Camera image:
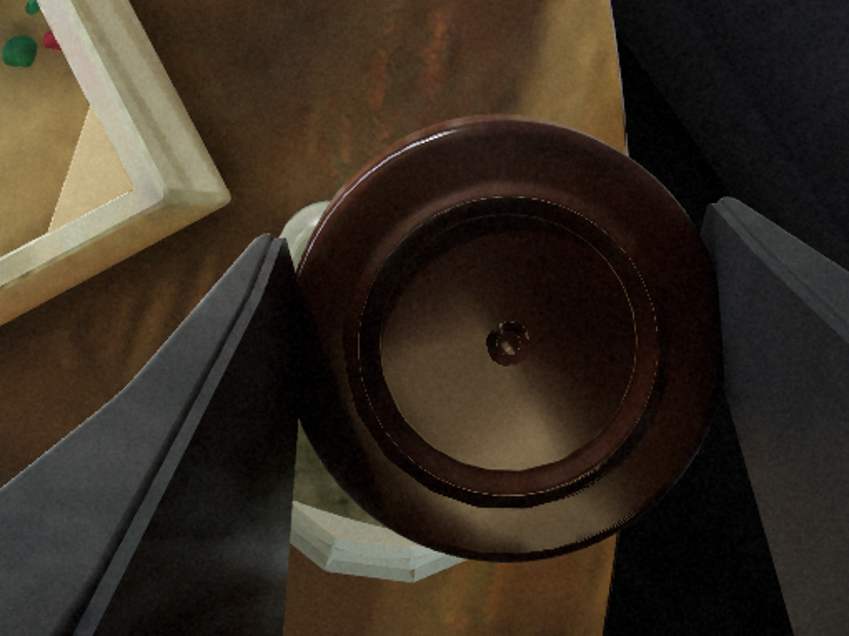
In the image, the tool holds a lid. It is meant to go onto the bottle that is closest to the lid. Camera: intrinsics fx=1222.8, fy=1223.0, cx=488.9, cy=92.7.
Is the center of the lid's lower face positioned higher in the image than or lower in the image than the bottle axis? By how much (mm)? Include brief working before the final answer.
Leading end at (500, 319), bottle at (393, 410)
Gap along the axis ≈ 11.5 mm
Pushed straight on, it lands at (494, 310)
Its miss has a component of 99.2 px toward the top of the picture
Scale that way ≈ 8.67 px/mm
Offset = 99.2 / 8.67 = 11.4 mm
Final answer: Higher, 11.4 mm

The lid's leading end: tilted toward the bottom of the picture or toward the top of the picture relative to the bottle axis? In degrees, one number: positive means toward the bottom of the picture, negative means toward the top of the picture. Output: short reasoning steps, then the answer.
Leading end at (500, 319)
10 mm back along its center line: (506, 340)
If it were straight, that would be at (507, 328)
The difference has a component of 12.1 px toward the bottom of the picture
At about 10.09 px/mm, that's 12.1 / 10.09 = 1.2 mm
Its rear end leans asin(1.2 / 10) = 7° that way, so its leading end points toward the top of the picture
Final answer: -7

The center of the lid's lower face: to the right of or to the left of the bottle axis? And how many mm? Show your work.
Leading end at (500, 319), bottle at (393, 410)
Gap along the axis ≈ 11.5 mm
Pushed straight on, it lands at (494, 310)
Its miss has a component of 99.8 px right
Scale that way ≈ 8.53 px/mm
Offset = 99.8 / 8.53 = 11.7 mm
Final answer: Right, 11.7 mm

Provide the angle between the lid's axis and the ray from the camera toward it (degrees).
12°

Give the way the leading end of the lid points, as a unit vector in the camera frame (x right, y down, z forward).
[-0.05, -0.02, 1.00]

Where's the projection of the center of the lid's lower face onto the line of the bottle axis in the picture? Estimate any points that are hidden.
(391, 428)
